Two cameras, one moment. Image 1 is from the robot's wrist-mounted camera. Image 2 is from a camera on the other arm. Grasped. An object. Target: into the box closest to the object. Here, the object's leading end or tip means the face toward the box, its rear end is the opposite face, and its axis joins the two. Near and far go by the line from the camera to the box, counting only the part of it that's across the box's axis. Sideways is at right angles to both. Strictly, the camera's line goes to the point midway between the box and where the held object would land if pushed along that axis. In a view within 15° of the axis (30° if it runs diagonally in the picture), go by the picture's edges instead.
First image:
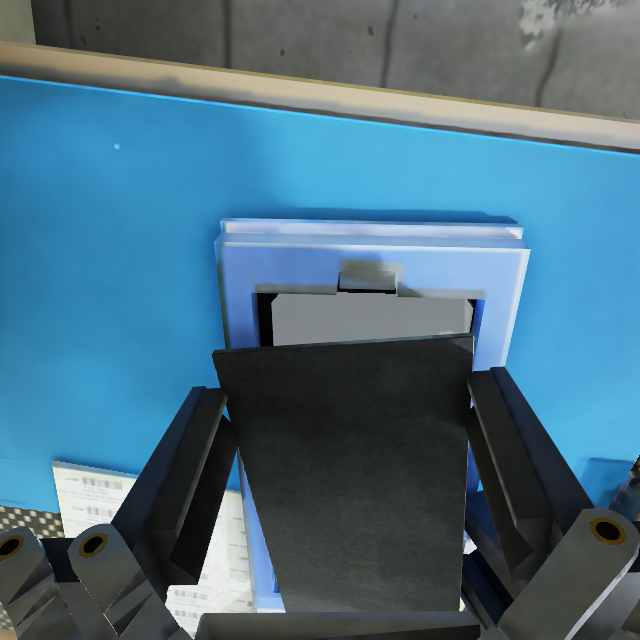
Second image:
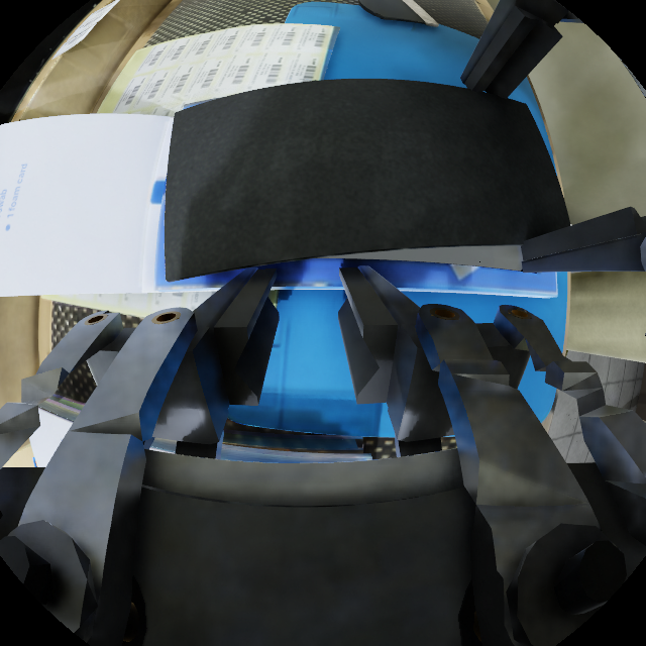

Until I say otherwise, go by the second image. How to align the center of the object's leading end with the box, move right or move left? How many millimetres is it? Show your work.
Leading end at (389, 149), box at (385, 174)
Gap along the axis ≈ 22.1 mm
Pushed straight in, it lands at (376, 175)
Its miss has a component of 7.2 px left
Scale that way ≈ 2.26 px/mm
Offset = 7.2 / 2.26 = 3.2 mm
Final answer: 3.2 mm right

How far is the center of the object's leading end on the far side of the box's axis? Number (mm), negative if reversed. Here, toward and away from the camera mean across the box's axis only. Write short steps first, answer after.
The second image: leading end at (389, 149), box at (385, 174)
The first image: leading end at (360, 523), box at (357, 472)
Let g be the gap along the axis, d the offset away from the second image's camera, and s the offset to the right in the second image
s ≈ -3.2 mm
In the second image it looks 9.4 mm out along the axis: 0.54 g + 0.84 d + 0.02 s = 9.4
In the first image it looks 18.9 mm out along the axis: 0.72 g - 0.32 d - 0.61 s = 18.9
Solving: g = 22.2 mm, d = -3.0 mm
Final answer: -3.0

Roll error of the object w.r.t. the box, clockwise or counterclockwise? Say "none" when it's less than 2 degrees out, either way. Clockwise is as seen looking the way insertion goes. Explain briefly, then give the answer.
Across its leading end, its midline runs from (167, 186) to (551, 168)
Matched to the box, that would run from (170, 164) to (557, 187)
So it's rolled about 7° counterclockwise
Final answer: counterclockwise

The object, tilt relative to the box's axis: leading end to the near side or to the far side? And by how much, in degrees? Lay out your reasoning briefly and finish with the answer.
If it were straight, the object would be seen about 38° from end-on
It's seen about 36° from end-on
Its rear end leans 38 - 36 = 2° to the near side, so its leading end points to the far side
Final answer: 2 degrees to the far side

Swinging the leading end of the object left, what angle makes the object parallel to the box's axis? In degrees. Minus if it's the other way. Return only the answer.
2

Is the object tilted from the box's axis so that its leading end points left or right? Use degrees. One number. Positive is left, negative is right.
-2

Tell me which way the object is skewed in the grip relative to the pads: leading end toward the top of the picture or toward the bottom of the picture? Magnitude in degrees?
Unclear from this view: somewhere between 11 degrees up and 42 degrees down. A closer look or another angle would help.

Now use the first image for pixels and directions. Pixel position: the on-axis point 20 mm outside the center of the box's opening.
(357, 511)

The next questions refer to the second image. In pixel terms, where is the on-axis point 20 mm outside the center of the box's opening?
(397, 150)

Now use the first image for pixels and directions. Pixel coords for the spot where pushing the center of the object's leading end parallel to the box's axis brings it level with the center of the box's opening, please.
(360, 479)
